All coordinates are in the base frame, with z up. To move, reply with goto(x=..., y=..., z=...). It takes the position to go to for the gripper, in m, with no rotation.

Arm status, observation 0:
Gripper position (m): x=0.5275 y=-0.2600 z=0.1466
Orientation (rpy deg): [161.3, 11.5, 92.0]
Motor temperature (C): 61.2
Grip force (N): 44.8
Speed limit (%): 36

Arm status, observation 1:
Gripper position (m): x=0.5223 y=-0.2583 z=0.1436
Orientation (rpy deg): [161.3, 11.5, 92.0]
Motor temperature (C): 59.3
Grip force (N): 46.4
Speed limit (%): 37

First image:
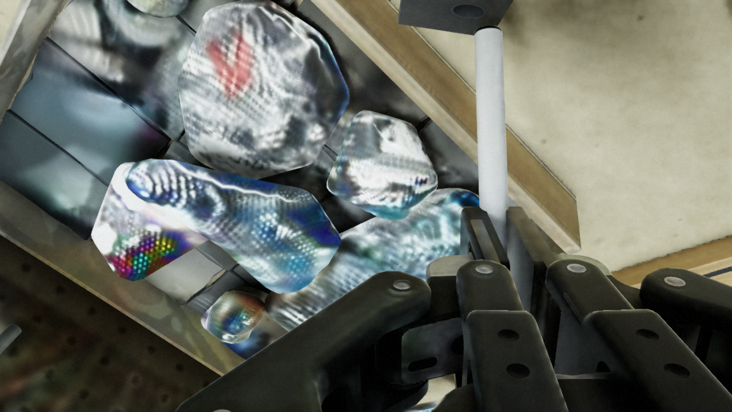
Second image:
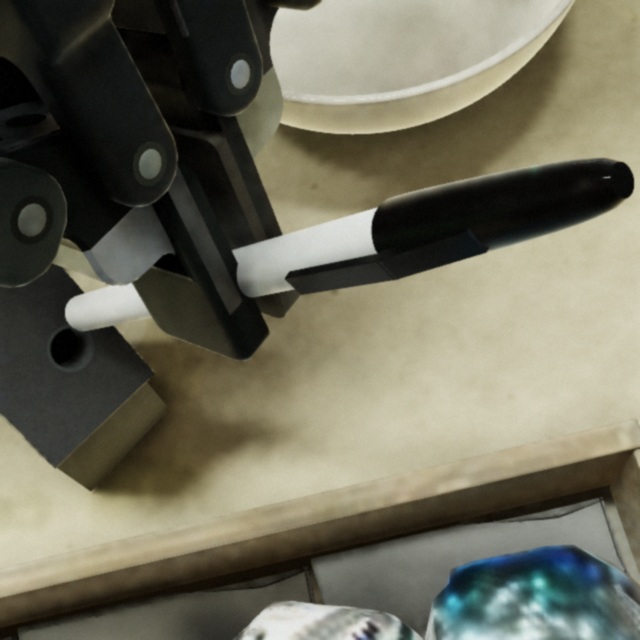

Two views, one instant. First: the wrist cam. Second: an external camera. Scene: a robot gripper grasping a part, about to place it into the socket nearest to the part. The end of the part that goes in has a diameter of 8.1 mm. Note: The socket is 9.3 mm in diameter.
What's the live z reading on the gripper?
0.1436
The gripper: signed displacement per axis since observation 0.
x=-0.0052 y=0.0017 z=-0.0030
